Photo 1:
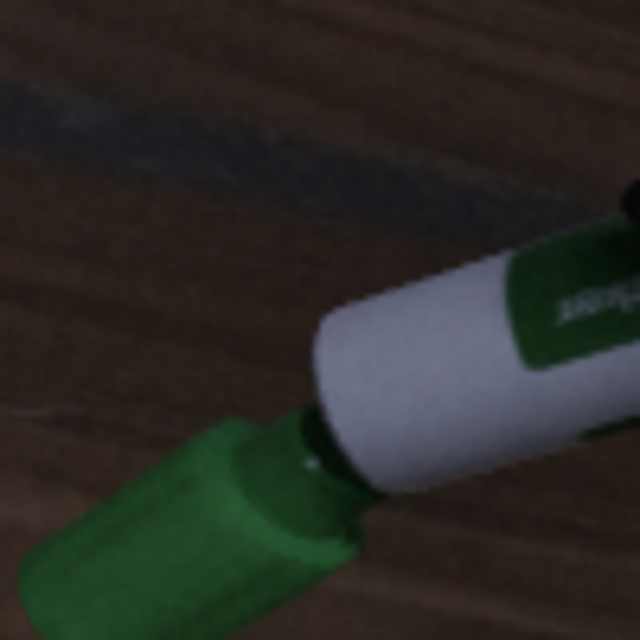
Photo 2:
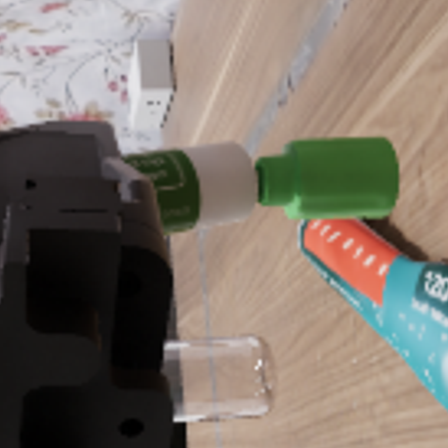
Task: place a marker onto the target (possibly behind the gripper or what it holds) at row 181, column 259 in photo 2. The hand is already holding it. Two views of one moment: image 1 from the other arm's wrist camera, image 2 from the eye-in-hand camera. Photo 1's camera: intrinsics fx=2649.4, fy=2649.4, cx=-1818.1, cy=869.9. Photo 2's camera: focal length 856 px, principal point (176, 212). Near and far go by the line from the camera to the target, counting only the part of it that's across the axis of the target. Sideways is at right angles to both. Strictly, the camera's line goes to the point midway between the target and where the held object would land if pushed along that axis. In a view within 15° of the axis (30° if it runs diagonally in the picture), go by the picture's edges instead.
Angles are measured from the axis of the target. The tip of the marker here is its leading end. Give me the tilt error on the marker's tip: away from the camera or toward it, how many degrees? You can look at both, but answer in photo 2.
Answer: Away from the camera, 20°
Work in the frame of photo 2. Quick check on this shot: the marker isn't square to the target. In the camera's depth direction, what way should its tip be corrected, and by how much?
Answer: Toward the camera, 20°
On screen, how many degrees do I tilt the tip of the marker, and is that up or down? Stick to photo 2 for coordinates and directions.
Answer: 6°, down
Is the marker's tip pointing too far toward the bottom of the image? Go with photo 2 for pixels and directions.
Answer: No
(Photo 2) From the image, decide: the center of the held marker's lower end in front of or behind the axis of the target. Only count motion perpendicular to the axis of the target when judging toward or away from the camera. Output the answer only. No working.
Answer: behind
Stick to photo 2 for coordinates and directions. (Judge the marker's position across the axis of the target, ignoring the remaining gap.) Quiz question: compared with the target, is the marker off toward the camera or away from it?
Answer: Away from it
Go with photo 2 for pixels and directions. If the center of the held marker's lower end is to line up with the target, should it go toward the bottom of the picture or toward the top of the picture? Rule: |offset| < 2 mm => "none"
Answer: none
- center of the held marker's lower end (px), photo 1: (363, 403)
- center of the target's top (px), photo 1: (348, 448)
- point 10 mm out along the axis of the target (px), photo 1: (453, 378)
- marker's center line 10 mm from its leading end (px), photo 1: (501, 361)
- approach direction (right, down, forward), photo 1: [-0.20, 0.46, 0.86]
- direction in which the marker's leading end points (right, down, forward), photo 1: [-0.46, 0.21, 0.86]
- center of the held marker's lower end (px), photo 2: (236, 180)
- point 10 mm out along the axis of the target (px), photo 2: (212, 183)
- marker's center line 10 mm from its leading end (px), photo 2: (195, 187)
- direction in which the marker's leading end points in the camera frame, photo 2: [0.87, -0.15, 0.47]
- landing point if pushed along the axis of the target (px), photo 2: (255, 180)
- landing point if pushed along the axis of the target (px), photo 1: (319, 433)
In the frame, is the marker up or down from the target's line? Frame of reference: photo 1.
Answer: It's up from the line in the frame.
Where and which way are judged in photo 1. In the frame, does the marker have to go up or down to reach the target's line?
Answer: It has to go down in the frame.
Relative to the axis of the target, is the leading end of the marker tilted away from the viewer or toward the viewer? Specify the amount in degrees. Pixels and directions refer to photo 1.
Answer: toward, 7 deg
